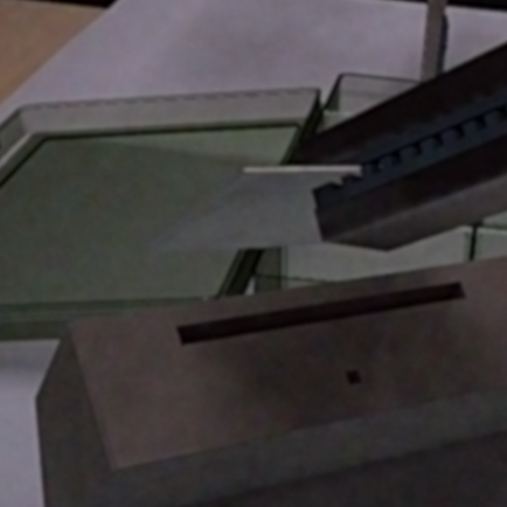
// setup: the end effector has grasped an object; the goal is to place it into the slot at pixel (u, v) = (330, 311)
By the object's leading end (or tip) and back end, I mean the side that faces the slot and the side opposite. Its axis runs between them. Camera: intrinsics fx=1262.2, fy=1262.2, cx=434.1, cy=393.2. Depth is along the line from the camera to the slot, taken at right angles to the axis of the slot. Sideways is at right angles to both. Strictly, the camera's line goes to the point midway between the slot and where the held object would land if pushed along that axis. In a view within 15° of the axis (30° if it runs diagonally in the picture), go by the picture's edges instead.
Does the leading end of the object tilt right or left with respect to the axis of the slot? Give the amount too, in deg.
14° left
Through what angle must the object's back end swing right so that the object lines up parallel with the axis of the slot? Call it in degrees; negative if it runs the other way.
-14
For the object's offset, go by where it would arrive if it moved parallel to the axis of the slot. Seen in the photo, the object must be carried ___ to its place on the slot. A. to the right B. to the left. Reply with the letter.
A
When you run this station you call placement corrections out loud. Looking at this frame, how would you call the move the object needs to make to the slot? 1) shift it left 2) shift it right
2
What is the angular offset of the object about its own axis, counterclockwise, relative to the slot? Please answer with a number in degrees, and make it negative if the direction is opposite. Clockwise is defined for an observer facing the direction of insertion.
-1
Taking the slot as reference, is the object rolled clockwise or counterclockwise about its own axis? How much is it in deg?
1° clockwise
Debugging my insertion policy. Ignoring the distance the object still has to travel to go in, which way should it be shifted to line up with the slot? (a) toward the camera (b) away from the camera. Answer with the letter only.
a
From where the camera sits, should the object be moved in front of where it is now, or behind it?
in front
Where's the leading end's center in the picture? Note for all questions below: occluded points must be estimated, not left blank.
[285, 243]
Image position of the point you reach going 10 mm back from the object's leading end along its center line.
[312, 226]
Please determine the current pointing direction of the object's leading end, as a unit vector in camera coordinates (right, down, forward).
[-0.60, 0.23, 0.77]
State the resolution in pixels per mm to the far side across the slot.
4.1
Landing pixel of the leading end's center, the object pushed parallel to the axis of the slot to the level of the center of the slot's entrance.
[273, 261]
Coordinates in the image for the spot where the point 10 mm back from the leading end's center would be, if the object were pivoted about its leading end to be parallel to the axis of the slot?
[302, 218]
